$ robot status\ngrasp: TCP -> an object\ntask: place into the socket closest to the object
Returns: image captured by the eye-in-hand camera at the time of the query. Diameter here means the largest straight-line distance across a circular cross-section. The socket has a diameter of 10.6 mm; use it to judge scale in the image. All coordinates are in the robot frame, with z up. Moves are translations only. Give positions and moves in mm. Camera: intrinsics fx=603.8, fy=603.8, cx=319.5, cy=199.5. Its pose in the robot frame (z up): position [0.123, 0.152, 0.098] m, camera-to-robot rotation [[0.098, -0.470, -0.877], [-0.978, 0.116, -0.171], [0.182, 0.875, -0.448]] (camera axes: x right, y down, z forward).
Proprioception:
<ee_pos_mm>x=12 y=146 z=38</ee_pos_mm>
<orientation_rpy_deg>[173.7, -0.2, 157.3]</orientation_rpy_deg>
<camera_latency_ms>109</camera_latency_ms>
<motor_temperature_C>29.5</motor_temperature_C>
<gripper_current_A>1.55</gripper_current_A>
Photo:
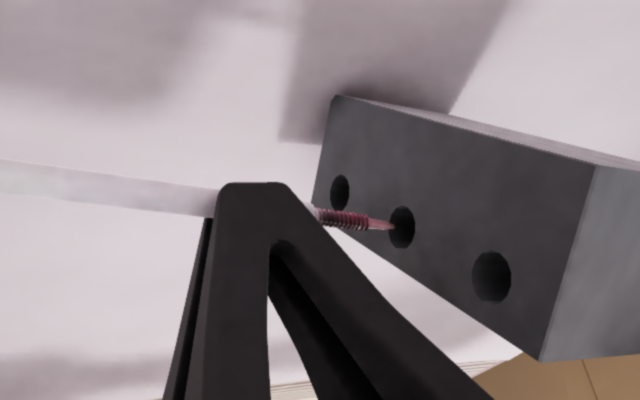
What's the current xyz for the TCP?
x=12 y=146 z=38

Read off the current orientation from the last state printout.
[173.7, -0.2, 157.3]

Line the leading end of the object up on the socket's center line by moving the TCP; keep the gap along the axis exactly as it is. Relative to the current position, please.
x=-2 y=1 z=-1

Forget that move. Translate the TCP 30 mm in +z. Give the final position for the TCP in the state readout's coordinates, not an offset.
x=12 y=146 z=68
